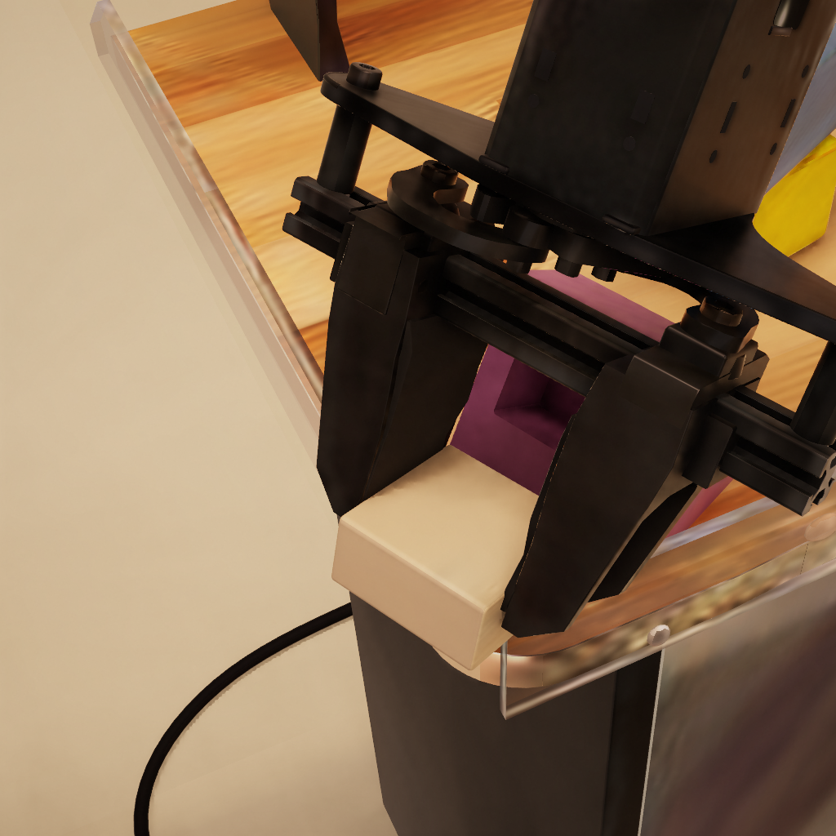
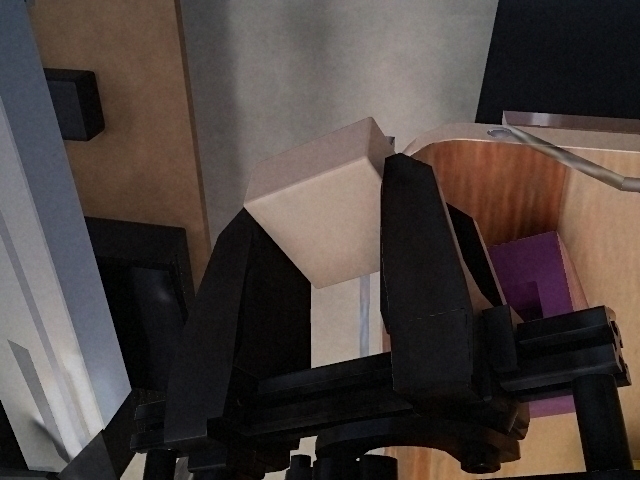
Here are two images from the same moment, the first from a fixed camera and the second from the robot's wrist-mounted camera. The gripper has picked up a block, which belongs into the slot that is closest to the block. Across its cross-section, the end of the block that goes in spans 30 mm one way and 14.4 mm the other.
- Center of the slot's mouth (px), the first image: (565, 415)
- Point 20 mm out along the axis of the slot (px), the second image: (455, 294)
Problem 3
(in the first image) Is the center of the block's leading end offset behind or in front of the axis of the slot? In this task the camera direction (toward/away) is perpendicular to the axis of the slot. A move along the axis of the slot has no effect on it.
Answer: In front
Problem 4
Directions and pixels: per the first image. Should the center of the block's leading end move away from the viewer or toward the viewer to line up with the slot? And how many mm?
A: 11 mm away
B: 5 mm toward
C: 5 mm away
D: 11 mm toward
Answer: C
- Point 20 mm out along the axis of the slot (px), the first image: (511, 424)
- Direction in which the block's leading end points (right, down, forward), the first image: [0.61, -0.38, 0.69]
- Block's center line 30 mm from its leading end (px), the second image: (306, 163)
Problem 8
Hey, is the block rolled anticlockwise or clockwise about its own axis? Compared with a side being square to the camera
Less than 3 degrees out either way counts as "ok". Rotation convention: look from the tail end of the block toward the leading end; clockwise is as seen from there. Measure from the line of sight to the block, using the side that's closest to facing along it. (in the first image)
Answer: Anticlockwise
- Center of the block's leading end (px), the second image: (375, 252)
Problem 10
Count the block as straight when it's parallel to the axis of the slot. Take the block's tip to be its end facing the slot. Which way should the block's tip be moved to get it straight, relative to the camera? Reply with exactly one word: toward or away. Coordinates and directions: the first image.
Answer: away
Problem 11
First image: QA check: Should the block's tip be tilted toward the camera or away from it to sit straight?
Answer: The tip should be tilted 9° away from the camera.
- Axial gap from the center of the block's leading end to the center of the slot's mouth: 34 mm
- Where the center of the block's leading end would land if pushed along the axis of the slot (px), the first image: (603, 487)
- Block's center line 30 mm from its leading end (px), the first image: (405, 591)
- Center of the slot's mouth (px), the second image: (481, 320)
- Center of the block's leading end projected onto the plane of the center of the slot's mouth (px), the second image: (428, 299)
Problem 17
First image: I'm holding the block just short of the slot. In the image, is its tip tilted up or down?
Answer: Up
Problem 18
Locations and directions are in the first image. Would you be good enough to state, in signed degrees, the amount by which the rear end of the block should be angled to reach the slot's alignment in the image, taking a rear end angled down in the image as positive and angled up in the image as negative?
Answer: -16°
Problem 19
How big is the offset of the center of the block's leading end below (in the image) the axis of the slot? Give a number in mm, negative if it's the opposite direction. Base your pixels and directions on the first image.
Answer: 16
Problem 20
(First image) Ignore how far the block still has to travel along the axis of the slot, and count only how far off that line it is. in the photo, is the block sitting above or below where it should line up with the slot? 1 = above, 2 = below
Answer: 2
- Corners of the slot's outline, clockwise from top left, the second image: (422, 305), (536, 280), (547, 336), (428, 359)
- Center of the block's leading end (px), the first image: (510, 512)
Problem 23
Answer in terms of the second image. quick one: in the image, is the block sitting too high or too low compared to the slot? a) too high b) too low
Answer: a
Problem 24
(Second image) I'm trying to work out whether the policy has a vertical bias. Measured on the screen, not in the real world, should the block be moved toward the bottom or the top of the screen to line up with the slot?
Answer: Bottom
